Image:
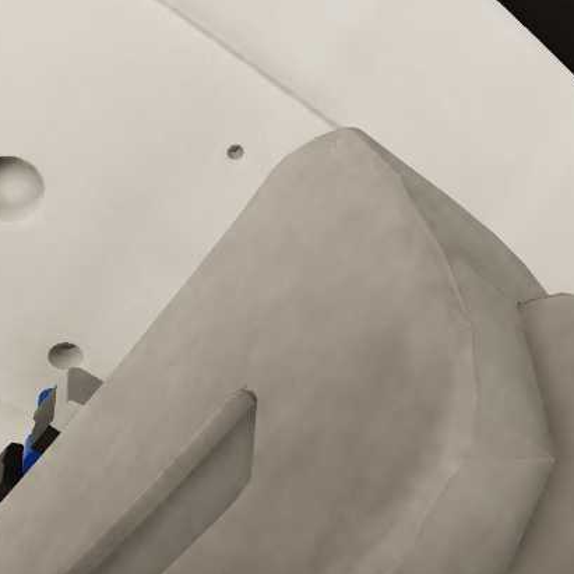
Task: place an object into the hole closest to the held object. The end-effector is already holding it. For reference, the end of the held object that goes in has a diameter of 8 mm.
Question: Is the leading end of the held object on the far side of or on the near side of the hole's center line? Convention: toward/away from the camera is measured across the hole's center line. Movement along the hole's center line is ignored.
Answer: far side
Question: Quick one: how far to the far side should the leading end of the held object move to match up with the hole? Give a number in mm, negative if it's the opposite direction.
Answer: -7
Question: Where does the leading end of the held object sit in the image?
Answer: (54, 400)
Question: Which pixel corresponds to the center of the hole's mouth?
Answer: (65, 357)
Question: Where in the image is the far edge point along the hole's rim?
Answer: (65, 370)
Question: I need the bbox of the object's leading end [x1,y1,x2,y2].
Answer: [38, 387, 70, 413]
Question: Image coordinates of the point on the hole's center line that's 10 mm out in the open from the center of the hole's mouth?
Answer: (65, 381)
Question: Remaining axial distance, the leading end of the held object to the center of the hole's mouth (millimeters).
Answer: 9 mm
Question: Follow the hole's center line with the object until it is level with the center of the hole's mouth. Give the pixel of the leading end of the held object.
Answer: (55, 377)
